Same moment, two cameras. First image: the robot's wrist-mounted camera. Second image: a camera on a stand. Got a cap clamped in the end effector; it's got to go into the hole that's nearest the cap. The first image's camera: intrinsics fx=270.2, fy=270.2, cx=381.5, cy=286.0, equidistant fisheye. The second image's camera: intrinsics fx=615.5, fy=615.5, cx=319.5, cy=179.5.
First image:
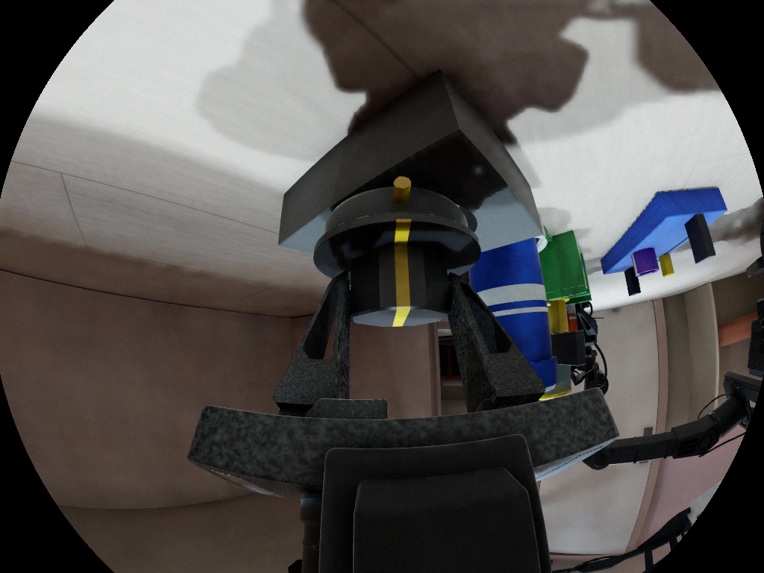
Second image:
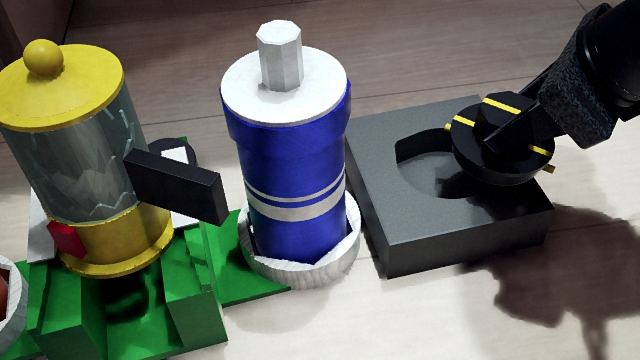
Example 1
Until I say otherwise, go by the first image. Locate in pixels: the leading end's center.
[395, 227]
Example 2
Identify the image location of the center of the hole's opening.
[413, 232]
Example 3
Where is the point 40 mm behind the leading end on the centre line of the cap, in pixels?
[399, 306]
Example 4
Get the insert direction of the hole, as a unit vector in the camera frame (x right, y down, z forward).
[-0.04, -0.97, 0.23]
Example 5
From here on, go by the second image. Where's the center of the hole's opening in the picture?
[447, 161]
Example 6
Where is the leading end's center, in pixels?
[496, 154]
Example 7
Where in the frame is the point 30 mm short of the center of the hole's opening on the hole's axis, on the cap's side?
[451, 133]
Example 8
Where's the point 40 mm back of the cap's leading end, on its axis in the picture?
[508, 115]
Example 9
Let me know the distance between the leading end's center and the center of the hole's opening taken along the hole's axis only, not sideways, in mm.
12.0 mm
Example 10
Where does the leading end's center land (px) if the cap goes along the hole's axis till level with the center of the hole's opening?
[493, 165]
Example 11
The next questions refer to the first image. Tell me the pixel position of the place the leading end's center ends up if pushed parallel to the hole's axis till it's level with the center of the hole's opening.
[394, 206]
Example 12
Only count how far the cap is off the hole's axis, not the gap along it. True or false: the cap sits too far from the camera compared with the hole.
False
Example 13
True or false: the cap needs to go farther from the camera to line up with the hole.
True
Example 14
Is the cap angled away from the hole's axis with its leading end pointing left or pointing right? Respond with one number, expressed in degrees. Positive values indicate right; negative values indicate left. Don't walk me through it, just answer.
1
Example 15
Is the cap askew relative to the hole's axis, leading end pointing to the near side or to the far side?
far side
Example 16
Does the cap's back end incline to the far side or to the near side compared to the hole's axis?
near side
